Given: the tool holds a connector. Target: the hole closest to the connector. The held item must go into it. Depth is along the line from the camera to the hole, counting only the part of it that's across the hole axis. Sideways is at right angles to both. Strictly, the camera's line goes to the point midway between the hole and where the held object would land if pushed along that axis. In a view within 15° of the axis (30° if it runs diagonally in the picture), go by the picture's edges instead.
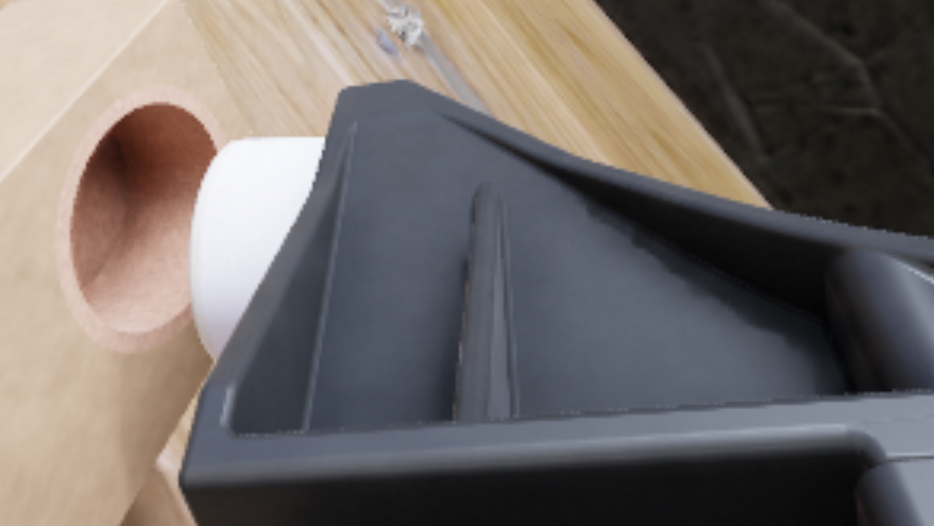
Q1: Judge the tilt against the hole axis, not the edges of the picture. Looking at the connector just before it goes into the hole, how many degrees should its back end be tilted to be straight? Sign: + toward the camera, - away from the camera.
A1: +15°
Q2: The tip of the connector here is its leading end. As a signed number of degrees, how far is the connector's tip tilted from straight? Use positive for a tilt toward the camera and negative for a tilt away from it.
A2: +15°
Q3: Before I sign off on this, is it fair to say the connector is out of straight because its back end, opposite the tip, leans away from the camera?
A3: Yes
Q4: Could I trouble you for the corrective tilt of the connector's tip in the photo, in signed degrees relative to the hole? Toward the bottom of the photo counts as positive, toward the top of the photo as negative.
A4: -5°
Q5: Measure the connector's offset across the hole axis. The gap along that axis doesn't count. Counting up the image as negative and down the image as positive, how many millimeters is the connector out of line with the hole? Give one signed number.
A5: +4.1 mm
